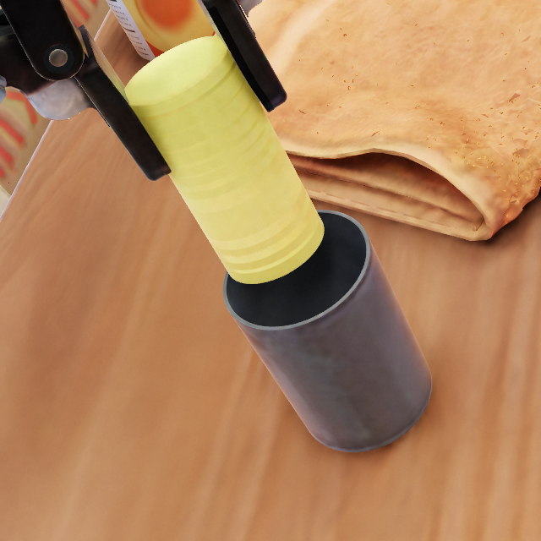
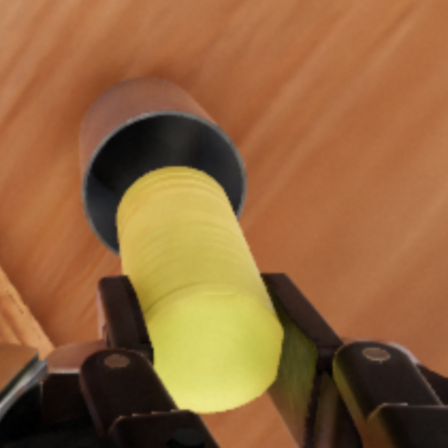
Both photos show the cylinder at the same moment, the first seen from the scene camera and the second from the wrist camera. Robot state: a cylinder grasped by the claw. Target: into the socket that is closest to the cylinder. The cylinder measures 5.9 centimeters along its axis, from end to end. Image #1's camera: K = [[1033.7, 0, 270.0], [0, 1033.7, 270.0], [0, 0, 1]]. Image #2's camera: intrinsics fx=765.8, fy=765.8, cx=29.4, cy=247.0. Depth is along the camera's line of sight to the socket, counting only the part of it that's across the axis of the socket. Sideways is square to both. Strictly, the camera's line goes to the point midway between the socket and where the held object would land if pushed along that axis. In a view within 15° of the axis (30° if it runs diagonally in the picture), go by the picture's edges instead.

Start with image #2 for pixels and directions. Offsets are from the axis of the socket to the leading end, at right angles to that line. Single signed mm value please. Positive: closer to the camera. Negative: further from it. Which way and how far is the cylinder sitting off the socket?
-5.9
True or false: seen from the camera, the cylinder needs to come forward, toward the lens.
True
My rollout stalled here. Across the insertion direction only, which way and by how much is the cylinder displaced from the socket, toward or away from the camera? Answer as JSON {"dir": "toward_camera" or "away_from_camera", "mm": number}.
{"dir": "away_from_camera", "mm": 5.9}
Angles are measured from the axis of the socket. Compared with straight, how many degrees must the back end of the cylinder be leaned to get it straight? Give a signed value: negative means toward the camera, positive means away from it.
-7.9°
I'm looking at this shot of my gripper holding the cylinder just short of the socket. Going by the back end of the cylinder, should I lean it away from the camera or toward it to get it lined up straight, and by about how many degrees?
Toward the camera, 7.9°
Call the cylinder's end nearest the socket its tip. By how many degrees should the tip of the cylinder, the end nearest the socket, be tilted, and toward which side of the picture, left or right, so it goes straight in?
3.5° to the left
